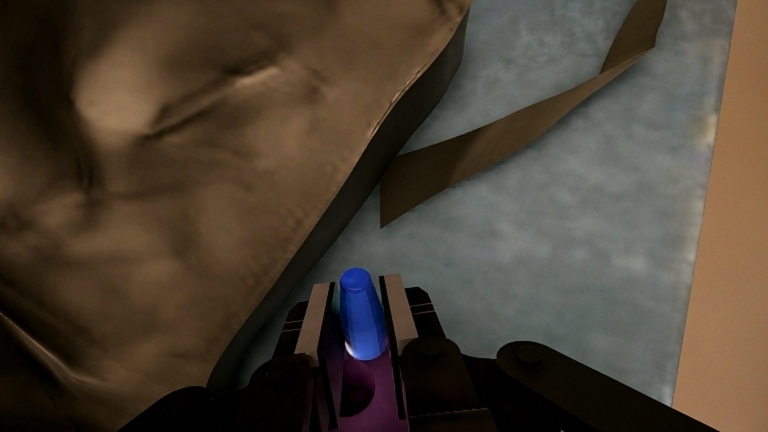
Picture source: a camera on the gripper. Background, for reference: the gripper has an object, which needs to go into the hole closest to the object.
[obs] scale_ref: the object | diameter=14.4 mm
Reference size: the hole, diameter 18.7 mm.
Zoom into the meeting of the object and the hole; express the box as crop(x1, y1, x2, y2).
crop(260, 192, 500, 432)
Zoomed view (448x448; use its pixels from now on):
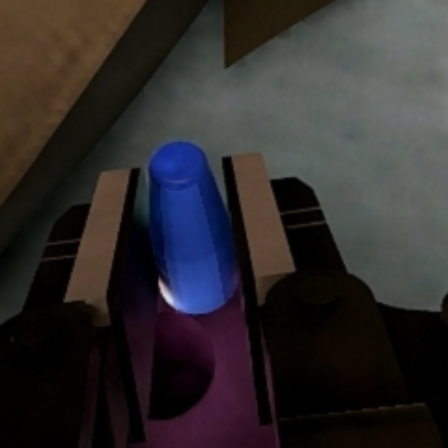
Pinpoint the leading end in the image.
[199, 277]
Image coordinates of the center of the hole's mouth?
[162, 363]
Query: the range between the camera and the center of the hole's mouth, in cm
13.5 cm
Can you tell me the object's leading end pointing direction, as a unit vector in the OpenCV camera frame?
[0.07, 0.75, 0.66]
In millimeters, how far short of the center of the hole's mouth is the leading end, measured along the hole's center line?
6.2 mm
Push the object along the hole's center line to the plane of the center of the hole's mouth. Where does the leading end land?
[202, 294]
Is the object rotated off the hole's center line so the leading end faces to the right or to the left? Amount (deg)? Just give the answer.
0°
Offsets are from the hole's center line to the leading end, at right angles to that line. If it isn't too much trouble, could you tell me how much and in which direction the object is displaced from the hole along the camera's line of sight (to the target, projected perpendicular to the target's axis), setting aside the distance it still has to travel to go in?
10.3 mm away from the camera
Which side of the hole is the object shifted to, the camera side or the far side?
The far side, 10.3 mm.
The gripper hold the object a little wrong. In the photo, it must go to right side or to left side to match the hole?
Left side
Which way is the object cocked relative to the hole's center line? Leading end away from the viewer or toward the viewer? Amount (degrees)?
0°
